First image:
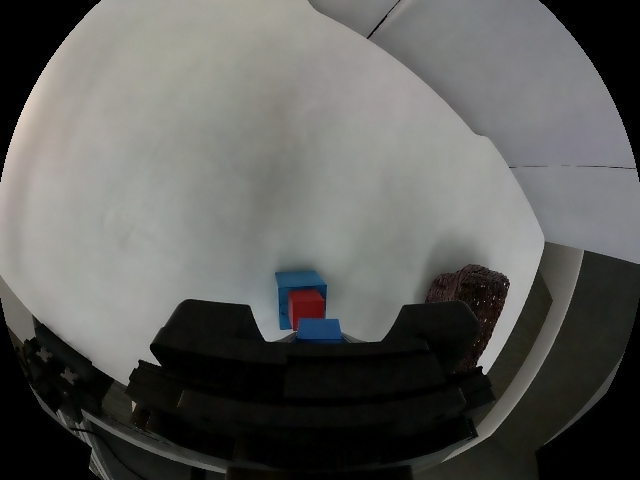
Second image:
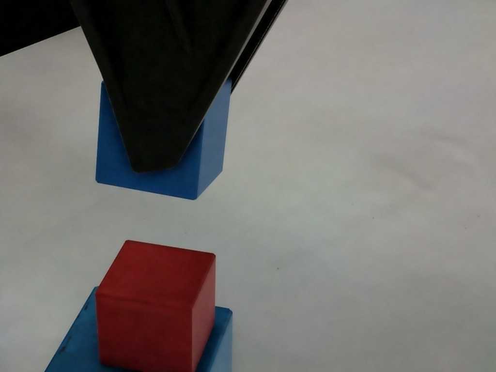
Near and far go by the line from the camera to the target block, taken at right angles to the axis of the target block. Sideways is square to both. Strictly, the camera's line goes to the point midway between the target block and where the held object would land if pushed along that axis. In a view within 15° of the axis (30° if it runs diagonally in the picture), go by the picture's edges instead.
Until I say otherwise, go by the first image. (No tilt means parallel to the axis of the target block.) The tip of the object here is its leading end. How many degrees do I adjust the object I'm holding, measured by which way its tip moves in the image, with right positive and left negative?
-13°

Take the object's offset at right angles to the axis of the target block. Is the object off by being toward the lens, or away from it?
Toward the lens, 2 mm.

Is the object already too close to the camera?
Yes

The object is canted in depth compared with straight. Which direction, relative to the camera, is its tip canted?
Away from the camera

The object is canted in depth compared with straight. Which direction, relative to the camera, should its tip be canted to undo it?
Toward the camera

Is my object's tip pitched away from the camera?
Yes.
